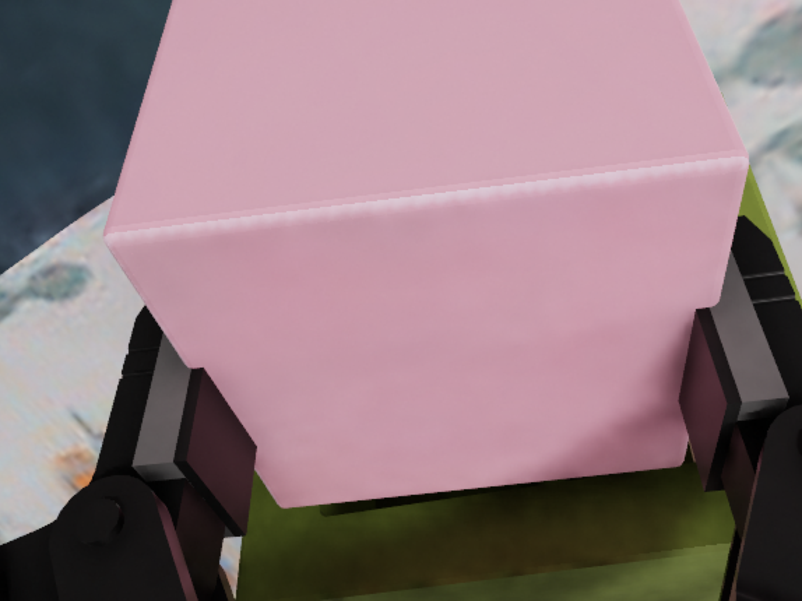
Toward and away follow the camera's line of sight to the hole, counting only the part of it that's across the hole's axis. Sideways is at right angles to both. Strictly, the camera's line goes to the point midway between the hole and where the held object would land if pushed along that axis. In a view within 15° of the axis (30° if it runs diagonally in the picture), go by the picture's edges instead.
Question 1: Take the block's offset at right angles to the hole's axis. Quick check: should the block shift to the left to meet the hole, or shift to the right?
It should shift to the right.

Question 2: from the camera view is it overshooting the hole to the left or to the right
to the left

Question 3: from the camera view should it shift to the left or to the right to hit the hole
to the right

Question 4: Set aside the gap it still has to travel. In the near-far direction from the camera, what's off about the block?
It's too near the camera.

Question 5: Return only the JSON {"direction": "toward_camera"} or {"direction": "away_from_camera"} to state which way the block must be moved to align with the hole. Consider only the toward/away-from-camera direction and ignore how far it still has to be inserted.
{"direction": "away_from_camera"}

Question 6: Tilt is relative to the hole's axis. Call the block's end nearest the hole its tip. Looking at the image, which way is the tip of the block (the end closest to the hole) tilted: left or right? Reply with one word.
left
